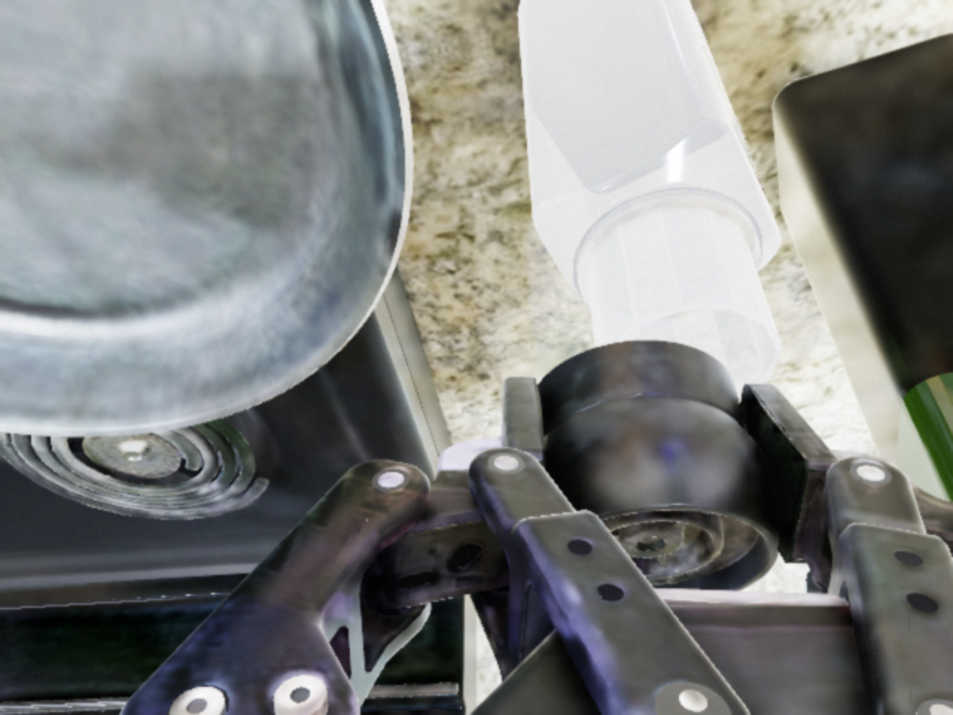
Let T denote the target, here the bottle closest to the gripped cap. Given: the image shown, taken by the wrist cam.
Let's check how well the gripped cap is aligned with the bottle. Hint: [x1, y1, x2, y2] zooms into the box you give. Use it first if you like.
[300, 130, 790, 620]
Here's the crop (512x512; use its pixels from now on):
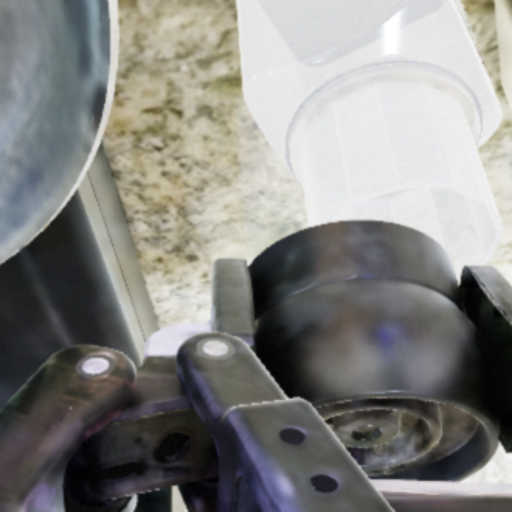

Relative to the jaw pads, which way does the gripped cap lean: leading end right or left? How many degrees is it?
1° left

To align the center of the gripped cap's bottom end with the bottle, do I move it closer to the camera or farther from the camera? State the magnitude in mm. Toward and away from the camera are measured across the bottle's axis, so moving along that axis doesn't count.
2 mm closer

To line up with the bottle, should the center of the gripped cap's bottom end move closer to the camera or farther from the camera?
Closer

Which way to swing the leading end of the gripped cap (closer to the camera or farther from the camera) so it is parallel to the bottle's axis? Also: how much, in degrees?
1° closer

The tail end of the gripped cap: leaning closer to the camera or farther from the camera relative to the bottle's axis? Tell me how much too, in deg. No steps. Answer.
1° closer

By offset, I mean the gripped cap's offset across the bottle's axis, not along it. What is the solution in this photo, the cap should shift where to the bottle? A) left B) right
B

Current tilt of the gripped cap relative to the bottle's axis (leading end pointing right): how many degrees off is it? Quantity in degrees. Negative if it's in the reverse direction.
0

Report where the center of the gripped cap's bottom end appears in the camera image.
[344, 289]

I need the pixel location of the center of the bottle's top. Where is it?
[405, 245]

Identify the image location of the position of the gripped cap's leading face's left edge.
[241, 306]

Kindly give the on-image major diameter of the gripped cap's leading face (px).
217

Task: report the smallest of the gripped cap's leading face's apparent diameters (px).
126

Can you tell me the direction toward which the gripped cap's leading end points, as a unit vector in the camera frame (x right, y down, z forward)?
[0.01, -0.76, 0.65]

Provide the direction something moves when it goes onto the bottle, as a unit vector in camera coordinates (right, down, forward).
[0.00, -0.77, 0.64]

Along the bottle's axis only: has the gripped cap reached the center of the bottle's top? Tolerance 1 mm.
No

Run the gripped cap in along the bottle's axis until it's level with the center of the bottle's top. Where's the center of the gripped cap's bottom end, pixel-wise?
[340, 262]

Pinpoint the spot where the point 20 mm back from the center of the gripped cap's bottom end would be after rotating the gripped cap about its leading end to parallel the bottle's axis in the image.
[357, 368]
